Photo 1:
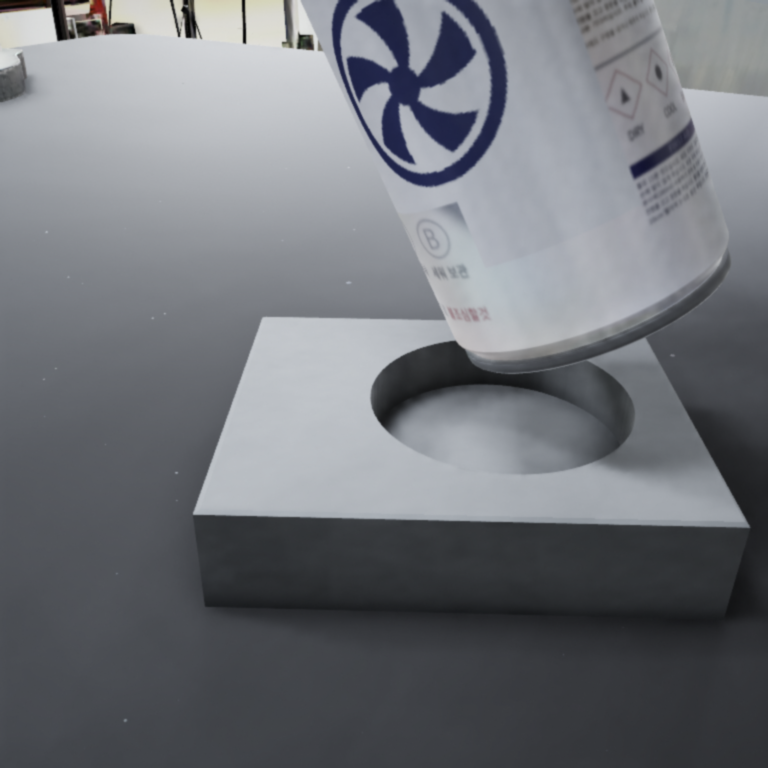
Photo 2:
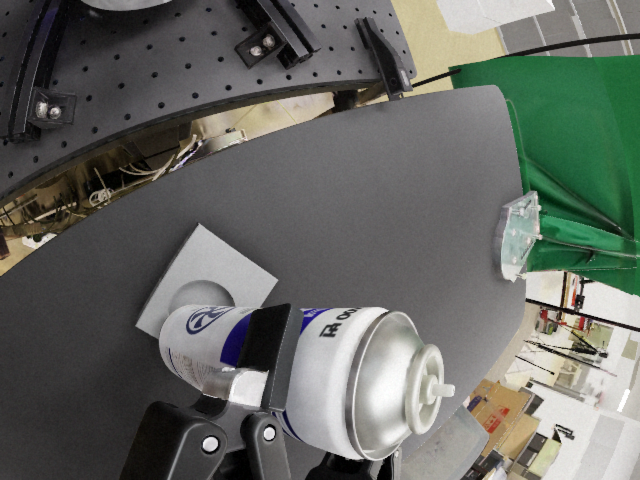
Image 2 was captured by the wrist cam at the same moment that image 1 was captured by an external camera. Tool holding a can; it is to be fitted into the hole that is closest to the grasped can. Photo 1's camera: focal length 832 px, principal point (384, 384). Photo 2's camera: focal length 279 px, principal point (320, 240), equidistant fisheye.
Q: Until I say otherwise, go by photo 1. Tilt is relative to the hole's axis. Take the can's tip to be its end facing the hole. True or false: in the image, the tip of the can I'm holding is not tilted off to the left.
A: True
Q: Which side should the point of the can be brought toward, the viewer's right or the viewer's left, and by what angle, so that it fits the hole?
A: The viewer's left, 27.1°
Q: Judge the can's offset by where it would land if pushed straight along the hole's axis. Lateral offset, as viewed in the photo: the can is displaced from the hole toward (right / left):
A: Right
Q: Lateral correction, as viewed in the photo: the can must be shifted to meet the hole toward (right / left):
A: Left
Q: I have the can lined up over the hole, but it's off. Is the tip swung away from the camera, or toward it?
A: Toward the camera.
